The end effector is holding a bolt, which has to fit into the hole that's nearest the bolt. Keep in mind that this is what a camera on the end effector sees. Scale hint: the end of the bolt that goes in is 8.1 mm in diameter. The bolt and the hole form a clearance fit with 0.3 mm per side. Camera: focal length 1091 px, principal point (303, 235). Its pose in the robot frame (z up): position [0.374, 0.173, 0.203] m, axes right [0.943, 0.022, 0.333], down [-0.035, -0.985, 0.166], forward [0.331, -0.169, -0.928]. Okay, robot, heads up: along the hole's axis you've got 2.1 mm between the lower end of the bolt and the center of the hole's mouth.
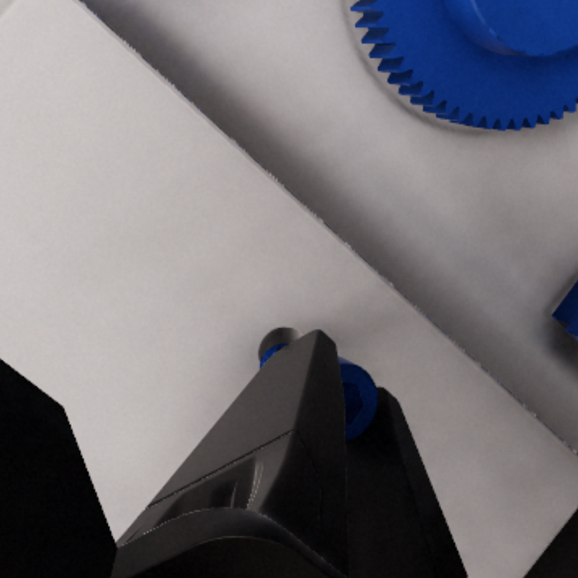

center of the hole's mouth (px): (283, 351)
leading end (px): (280, 364)
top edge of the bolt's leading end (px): (279, 342)
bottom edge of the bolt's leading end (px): (280, 387)
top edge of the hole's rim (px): (283, 327)
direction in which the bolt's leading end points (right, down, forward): [-0.37, -0.11, 0.92]
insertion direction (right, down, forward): [-0.33, -0.17, 0.93]
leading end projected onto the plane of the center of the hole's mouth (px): (276, 361)
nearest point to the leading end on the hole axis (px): (286, 354)
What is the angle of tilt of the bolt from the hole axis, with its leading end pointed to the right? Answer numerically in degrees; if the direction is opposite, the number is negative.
-2
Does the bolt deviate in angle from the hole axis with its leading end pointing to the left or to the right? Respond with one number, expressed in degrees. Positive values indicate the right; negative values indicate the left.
-2
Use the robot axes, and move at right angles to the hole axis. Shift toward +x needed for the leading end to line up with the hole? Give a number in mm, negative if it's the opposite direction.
1.2
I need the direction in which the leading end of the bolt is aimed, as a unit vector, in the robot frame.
[-0.04, -0.06, -1.00]
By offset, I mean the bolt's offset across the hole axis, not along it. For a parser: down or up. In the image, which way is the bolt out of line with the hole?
down
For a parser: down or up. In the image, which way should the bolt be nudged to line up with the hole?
up
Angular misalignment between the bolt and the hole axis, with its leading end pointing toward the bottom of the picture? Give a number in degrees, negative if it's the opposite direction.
3
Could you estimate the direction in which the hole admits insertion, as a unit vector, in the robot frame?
[0.00, 0.00, -1.00]
